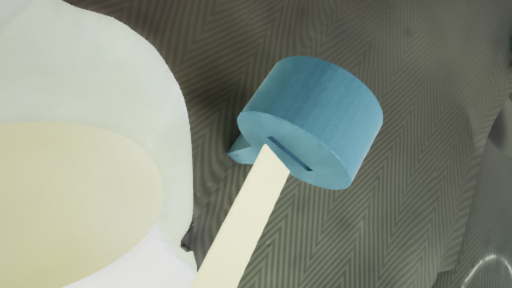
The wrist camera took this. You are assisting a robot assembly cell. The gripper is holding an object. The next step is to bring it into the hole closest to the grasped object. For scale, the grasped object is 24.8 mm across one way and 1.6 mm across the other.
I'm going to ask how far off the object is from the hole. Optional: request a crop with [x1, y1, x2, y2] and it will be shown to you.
[110, 28, 370, 288]
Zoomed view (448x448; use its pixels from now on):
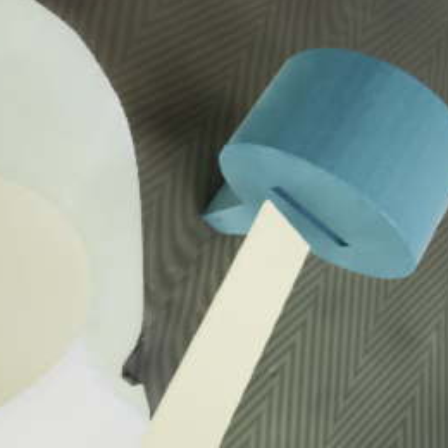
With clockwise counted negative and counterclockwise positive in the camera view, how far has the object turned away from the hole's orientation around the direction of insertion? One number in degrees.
-24°
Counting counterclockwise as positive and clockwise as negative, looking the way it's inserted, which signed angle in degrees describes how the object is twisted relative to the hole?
-24°
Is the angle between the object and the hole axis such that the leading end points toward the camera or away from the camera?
away
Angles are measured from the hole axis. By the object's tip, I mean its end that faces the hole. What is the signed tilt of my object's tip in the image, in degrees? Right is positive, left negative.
-6°
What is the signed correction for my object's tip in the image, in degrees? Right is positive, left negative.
6°
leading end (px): (289, 224)
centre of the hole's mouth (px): (310, 217)
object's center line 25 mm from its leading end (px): (251, 301)
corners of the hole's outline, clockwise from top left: (269, 188), (278, 186), (350, 246), (339, 246)
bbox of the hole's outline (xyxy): [269, 186, 350, 246]
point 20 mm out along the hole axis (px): (275, 275)
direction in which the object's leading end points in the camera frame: [0.44, -0.82, 0.37]
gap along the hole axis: 5.1 mm
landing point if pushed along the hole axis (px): (298, 210)
